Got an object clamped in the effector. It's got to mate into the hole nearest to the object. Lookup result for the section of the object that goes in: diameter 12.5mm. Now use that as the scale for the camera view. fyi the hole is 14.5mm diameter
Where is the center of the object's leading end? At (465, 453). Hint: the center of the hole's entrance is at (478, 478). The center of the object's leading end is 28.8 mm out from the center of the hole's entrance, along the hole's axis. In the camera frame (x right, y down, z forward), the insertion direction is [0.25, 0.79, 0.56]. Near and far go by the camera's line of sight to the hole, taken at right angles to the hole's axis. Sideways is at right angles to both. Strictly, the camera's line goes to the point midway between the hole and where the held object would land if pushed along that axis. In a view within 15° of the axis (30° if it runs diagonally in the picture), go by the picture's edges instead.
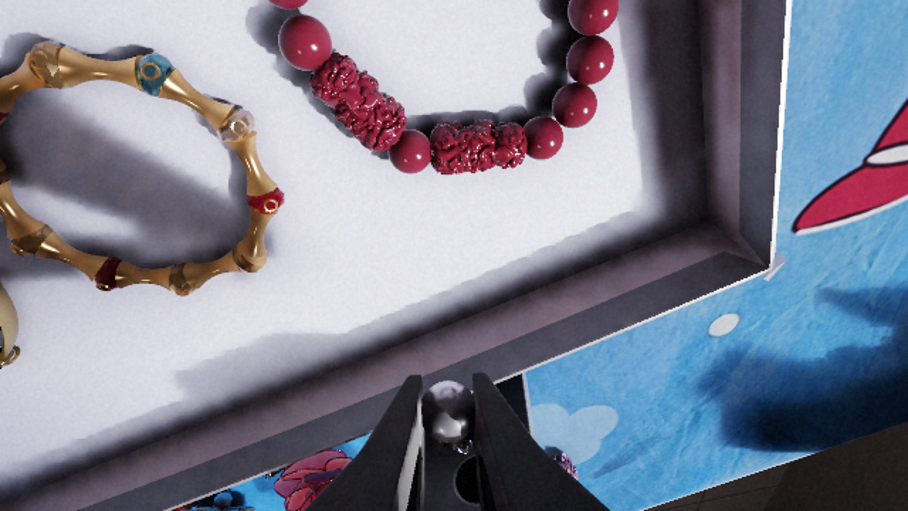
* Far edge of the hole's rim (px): (470, 458)
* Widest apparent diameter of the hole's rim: 50 px
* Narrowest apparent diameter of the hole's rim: 45 px
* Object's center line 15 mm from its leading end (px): (449, 414)
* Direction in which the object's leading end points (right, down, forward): [0.26, 0.82, 0.51]
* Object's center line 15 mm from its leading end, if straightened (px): (450, 417)
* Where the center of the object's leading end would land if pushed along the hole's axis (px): (490, 509)

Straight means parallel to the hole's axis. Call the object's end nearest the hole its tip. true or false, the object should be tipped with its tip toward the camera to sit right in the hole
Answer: false

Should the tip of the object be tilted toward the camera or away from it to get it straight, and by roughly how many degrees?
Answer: Away from the camera, 3°

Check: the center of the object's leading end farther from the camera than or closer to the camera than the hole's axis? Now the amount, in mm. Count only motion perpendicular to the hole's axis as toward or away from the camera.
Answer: 9.7 mm closer

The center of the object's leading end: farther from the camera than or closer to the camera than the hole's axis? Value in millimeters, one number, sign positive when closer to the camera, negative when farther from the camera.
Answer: 9.7

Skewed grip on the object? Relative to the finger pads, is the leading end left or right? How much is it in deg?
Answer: 14° right
